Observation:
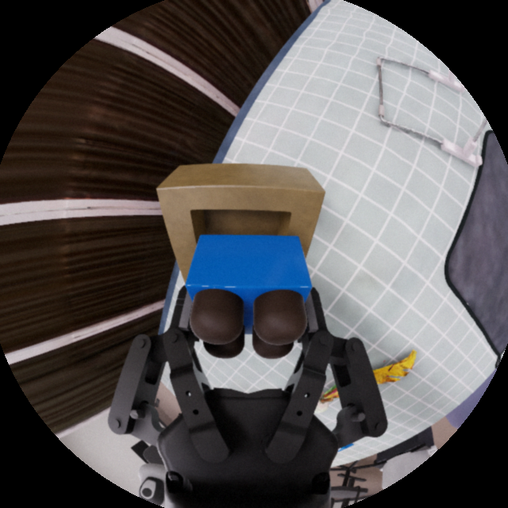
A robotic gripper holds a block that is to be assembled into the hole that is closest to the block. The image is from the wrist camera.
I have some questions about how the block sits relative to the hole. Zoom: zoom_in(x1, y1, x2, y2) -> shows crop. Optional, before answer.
zoom_in(140, 160, 340, 360)
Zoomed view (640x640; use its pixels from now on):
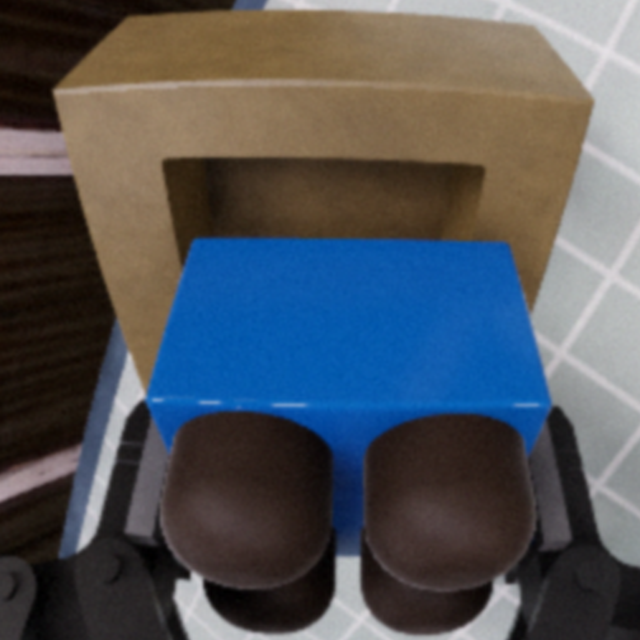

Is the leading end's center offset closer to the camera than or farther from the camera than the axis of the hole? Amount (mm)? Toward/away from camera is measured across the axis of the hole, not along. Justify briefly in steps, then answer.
Leading end at (350, 346), hole at (322, 281)
Gap along the axis ≈ 8.9 mm
Pushed straight in, it lands at (350, 317)
Its miss has a component of 35.0 px farther from the camera
Scale that way ≈ 3.16 px/mm
Offset = 35.0 / 3.16 = 11.1 mm
So: 11.1 mm farther

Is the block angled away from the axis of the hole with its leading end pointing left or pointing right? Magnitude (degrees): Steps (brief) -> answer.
Leading end at (350, 346)
50 mm back along its center line: (348, 559)
If it were straight, that would be at (349, 558)
The difference has a component of 1.8 px left
At about 5.73 px/mm, that's 1.8 / 5.73 = 0.3 mm
Its rear end leans asin(0.3 / 50) = 0° that way
So: 0 degrees

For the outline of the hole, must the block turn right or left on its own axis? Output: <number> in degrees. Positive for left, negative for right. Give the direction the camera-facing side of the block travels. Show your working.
Across its leading end, its midline runs from (214, 343) to (485, 346)
Matched to the hole, that would run from (214, 341) to (484, 348)
So it's rolled about 1° left
So: -1

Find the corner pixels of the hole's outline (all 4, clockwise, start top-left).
(160, 158), (486, 164), (443, 373), (203, 368)

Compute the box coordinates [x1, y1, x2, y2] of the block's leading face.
[191, 237, 511, 422]

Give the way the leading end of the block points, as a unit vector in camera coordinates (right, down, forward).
[-0.01, -0.70, 0.71]

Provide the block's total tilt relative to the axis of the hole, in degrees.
1
